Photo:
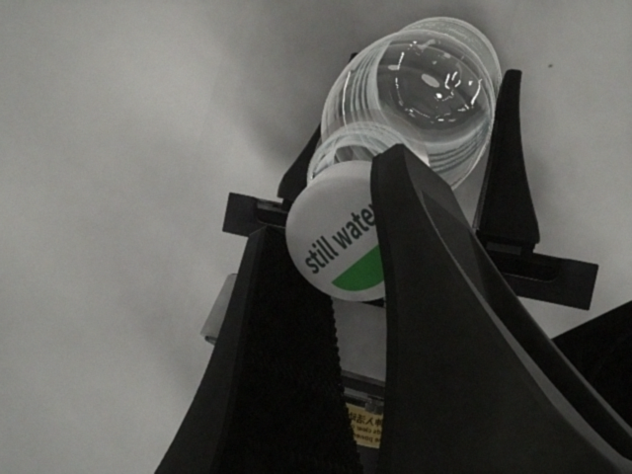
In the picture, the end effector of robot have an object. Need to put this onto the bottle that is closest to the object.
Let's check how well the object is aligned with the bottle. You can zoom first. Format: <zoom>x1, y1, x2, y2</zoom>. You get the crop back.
<zoom>210, 110, 440, 340</zoom>
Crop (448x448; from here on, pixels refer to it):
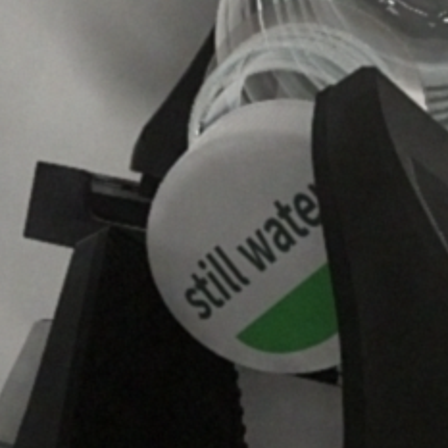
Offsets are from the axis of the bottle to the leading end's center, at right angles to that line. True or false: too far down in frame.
True
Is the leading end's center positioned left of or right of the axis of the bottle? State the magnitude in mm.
Right, 3 mm
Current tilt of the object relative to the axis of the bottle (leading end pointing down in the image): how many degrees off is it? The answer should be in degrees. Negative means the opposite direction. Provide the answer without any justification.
-1
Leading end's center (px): [293, 220]
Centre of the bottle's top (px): [280, 156]
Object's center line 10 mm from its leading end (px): [273, 254]
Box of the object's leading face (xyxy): [175, 98, 421, 331]
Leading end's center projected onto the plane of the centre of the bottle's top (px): [302, 207]
